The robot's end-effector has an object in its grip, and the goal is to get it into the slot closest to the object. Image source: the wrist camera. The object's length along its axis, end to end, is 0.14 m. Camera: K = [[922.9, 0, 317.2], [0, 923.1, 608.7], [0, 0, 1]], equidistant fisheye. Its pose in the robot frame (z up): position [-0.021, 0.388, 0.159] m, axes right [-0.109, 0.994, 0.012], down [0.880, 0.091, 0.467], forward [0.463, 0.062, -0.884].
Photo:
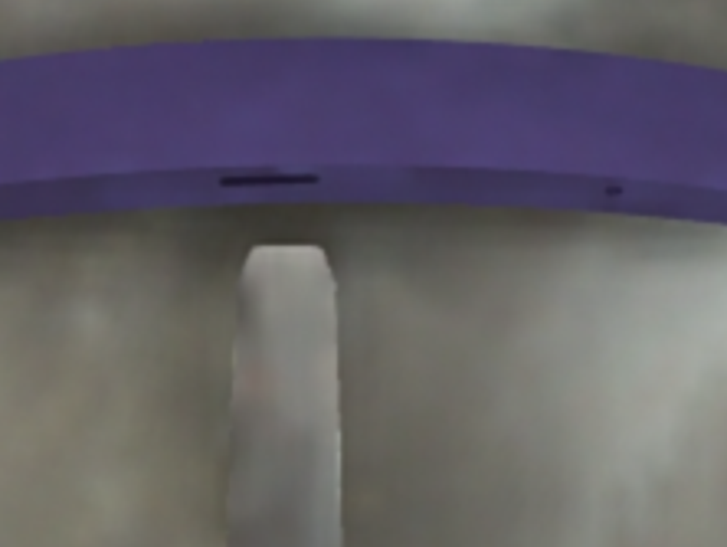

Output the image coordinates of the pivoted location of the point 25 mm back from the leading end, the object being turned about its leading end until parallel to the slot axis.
[288, 460]
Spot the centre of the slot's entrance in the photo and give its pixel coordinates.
[268, 180]
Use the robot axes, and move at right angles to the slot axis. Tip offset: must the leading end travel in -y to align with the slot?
Yes
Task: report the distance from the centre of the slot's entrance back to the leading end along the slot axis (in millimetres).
10.8 mm
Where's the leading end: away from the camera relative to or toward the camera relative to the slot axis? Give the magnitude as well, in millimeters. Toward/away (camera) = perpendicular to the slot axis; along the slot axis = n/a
Toward, 3.3 mm
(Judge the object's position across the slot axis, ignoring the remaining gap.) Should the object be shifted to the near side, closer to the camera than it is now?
No
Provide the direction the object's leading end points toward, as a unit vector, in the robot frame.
[-0.95, -0.09, -0.29]
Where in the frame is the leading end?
[286, 246]
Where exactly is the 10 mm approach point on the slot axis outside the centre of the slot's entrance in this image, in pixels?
[268, 253]
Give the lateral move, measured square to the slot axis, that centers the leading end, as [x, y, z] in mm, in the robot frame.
[1.9, -2.0, -2.7]
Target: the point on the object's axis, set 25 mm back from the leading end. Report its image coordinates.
[284, 466]
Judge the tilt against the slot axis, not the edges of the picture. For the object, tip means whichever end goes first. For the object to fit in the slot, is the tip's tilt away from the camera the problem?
No
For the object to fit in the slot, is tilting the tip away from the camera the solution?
Yes
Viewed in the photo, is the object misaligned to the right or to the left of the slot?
Right
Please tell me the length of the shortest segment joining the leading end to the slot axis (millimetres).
3.9 mm
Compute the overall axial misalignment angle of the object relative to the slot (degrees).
14.7 degrees
